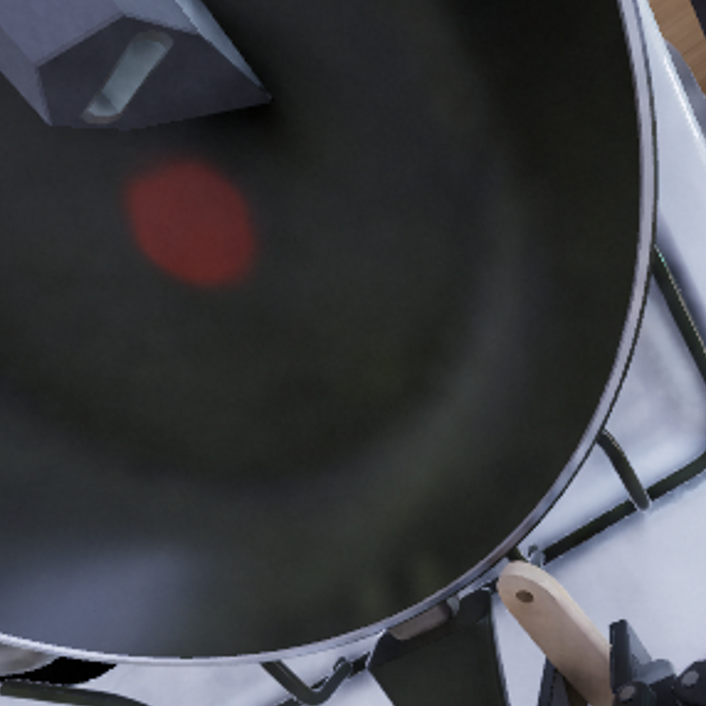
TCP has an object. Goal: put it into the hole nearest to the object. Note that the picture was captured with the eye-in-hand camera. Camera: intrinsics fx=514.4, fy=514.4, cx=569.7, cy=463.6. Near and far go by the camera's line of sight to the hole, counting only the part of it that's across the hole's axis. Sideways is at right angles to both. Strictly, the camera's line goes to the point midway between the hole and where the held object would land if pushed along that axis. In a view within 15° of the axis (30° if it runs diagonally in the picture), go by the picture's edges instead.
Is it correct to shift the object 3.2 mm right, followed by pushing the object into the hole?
Not yet. Swing the object's rear end 3° to the near side, pivoting on its leading end. Turn it 6° clockwise, as seen from its rear end. Then make that move, and slide it straight in.
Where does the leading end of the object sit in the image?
(509, 568)
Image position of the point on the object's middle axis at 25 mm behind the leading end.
(552, 620)
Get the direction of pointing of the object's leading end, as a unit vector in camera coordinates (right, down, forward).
[-0.52, -0.75, -0.40]
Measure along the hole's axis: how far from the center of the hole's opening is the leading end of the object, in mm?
143.9 mm
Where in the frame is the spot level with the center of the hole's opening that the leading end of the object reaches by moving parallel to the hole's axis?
(112, 87)
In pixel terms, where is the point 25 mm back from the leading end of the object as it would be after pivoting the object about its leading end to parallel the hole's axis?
(554, 622)
